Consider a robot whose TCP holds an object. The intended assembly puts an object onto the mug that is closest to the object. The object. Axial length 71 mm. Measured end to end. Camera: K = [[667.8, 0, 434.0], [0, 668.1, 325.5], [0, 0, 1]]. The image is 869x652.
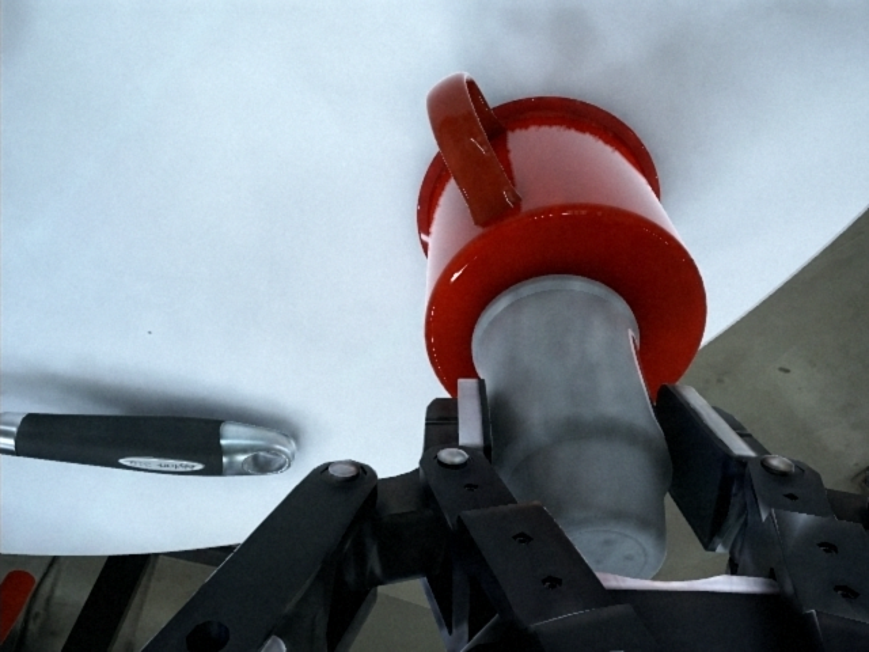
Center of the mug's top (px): (562, 339)

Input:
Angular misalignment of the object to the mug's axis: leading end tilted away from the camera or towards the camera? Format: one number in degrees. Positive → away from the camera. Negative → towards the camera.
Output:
-1
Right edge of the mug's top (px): (705, 312)

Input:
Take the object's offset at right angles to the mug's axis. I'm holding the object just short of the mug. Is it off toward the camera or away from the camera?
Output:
It's off toward the camera.

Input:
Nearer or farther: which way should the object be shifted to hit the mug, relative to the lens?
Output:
Farther

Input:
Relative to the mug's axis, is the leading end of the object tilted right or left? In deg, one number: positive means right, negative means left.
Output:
0
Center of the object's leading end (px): (553, 341)
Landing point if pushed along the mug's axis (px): (553, 338)
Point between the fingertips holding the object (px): (566, 415)
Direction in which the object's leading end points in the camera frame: [0.03, -0.58, 0.81]
